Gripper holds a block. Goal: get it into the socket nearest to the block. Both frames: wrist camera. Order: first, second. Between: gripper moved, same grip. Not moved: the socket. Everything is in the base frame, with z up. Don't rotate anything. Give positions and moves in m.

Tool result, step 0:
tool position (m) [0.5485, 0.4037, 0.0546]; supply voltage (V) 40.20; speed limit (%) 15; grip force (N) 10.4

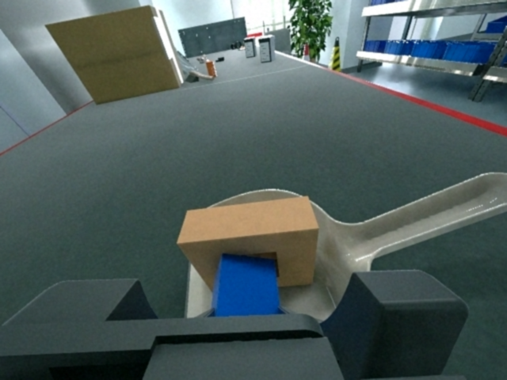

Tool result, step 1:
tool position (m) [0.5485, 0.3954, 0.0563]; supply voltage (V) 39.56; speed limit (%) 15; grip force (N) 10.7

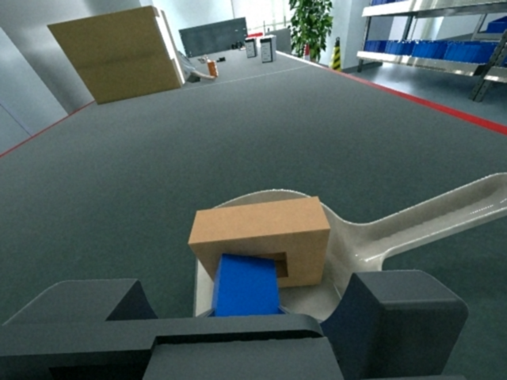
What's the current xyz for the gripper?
[0.5485, 0.3954, 0.0563]
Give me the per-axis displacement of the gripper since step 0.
[0.0000, -0.0083, 0.0017]
